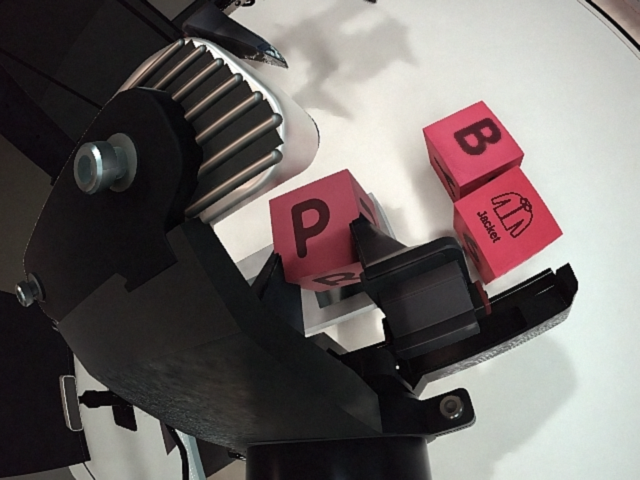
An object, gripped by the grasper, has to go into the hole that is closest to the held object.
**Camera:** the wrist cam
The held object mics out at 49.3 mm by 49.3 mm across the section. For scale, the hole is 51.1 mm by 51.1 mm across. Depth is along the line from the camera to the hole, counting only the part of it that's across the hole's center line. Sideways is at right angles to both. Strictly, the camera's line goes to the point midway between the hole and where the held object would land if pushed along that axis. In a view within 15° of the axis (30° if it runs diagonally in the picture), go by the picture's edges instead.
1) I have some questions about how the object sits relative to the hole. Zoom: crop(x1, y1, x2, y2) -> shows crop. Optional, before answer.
crop(250, 120, 440, 310)
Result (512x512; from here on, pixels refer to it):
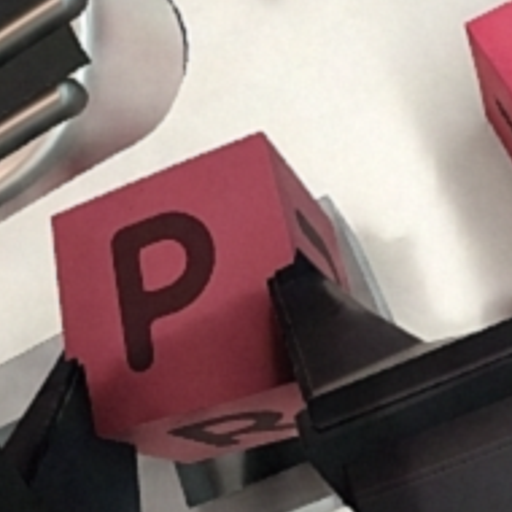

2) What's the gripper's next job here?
Turn the object 9° anticlockwise, as seen from its tail end. Shift the object 1.0 cm toward the bottom of the picture and 0.3 cm further from the camera. Then slide it straight in.

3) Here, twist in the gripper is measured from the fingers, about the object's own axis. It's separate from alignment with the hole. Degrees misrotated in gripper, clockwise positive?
+8°

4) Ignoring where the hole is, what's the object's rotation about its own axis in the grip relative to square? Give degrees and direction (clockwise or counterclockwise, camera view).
8° clockwise

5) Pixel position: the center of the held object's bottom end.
(260, 342)

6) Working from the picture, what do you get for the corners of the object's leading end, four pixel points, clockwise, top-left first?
(157, 281), (332, 220), (380, 414), (187, 464)

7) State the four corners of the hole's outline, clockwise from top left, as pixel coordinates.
(134, 334), (299, 252), (372, 433), (188, 509)

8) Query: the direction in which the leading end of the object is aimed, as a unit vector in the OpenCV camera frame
[0.43, 0.24, 0.87]

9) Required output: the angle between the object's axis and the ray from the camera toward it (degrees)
24°

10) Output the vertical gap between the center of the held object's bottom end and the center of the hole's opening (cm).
0.9 cm

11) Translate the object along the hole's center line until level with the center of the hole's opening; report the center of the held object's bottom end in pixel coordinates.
(272, 350)

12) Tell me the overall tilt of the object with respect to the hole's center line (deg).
0°
